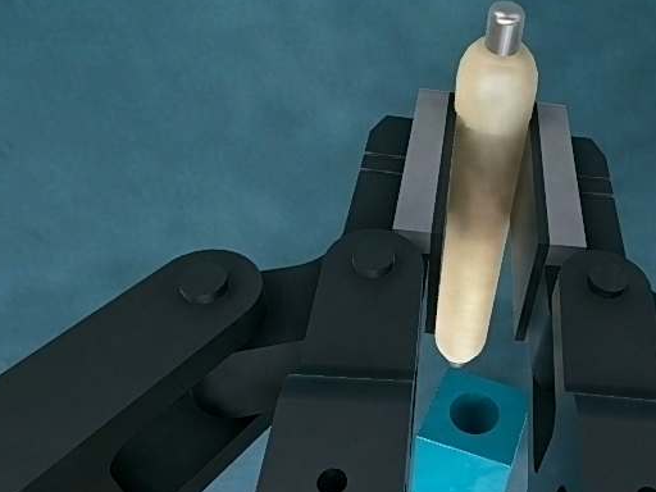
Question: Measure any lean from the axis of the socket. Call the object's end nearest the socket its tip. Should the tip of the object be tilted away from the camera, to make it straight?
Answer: No
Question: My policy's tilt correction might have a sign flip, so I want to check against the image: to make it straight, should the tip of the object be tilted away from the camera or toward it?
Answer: The tip should be tilted toward the camera.
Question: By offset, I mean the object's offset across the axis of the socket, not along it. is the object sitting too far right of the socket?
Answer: no
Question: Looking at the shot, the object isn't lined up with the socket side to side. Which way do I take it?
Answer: Right
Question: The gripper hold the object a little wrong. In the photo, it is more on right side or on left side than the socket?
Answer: Left side
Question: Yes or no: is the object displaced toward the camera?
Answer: No
